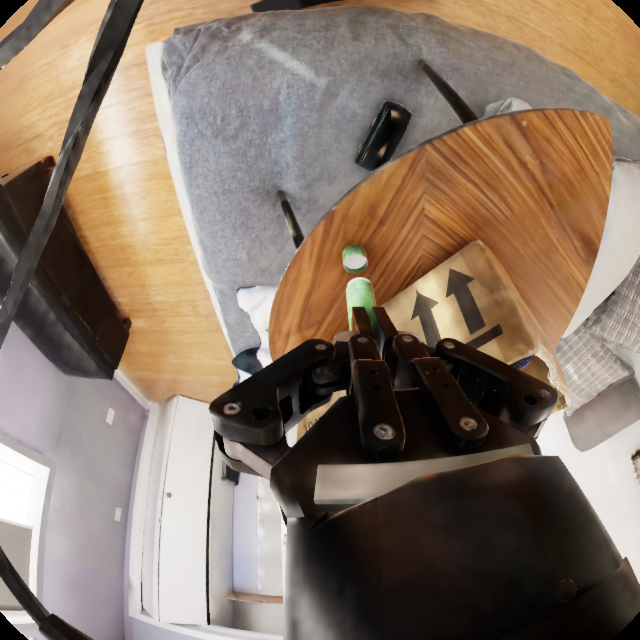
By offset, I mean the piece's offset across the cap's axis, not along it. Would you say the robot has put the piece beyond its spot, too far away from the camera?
No
